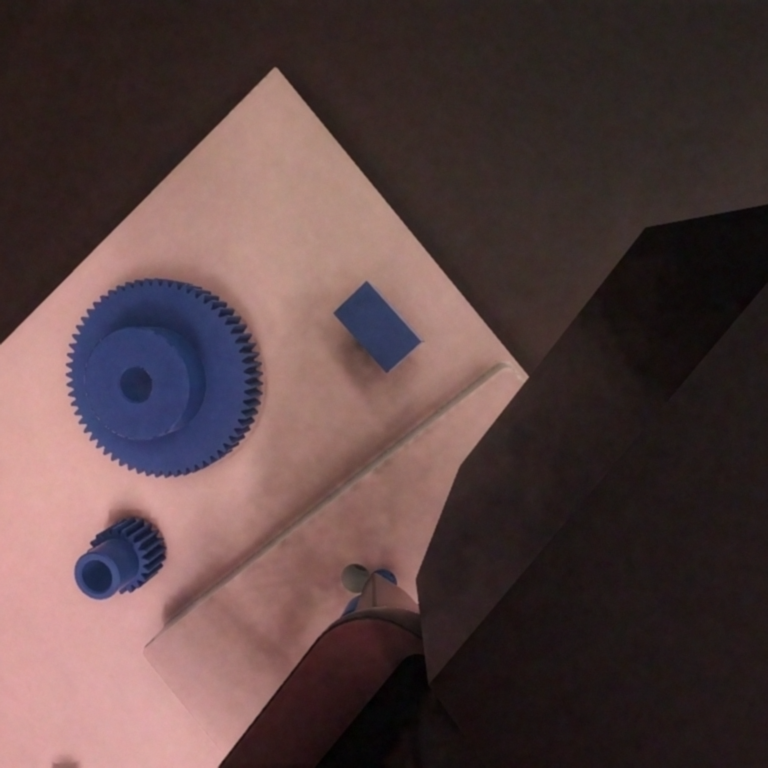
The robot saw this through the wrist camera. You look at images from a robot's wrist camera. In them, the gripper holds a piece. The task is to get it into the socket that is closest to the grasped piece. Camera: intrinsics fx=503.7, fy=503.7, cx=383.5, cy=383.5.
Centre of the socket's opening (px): [355, 578]
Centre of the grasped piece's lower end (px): [383, 582]
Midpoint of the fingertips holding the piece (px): [369, 613]
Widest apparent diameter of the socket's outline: 30 px
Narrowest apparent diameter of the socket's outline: 28 px
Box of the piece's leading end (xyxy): [369, 568, 397, 595]
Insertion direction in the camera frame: [0.14, -0.11, 0.98]
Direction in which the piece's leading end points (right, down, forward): [0.17, -0.06, 0.98]
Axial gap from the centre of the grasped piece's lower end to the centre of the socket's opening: 1.7 mm
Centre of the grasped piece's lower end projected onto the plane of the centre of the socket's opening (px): [383, 579]

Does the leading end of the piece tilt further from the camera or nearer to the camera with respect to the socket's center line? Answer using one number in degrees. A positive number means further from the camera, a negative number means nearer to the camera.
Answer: +2

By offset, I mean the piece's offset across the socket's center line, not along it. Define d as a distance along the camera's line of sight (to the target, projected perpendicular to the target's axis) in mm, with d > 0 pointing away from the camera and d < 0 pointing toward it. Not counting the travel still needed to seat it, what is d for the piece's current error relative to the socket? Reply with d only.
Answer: -3.0

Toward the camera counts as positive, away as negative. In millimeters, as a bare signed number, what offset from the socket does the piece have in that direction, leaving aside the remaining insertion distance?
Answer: 3.0
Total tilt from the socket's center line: 4°
